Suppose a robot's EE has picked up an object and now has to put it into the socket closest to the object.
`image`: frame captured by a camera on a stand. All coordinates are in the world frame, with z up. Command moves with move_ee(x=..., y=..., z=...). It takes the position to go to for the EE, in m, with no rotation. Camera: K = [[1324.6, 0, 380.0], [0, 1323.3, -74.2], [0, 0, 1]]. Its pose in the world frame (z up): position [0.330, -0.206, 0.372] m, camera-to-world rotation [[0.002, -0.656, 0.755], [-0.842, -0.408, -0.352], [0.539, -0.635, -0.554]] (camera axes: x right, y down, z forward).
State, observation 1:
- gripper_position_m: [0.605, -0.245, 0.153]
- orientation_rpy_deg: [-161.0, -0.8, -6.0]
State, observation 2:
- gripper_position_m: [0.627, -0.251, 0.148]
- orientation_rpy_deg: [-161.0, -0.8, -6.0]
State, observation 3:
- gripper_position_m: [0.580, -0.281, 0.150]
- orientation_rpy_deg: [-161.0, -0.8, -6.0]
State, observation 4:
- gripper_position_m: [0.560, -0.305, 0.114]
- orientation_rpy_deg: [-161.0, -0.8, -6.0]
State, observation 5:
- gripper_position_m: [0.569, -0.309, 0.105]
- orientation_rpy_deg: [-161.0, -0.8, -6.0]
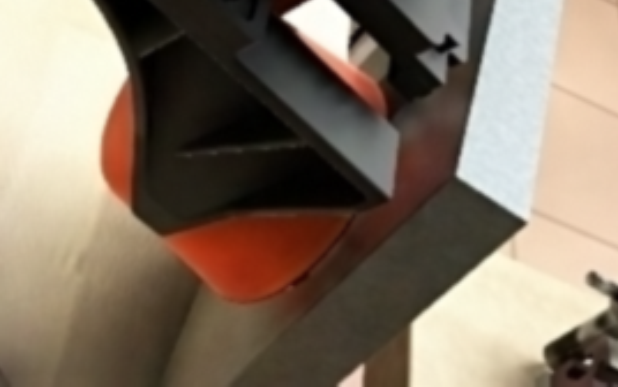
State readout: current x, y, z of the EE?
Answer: [0.569, -0.309, 0.105]
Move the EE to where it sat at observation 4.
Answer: move_ee(x=0.560, y=-0.305, z=0.114)
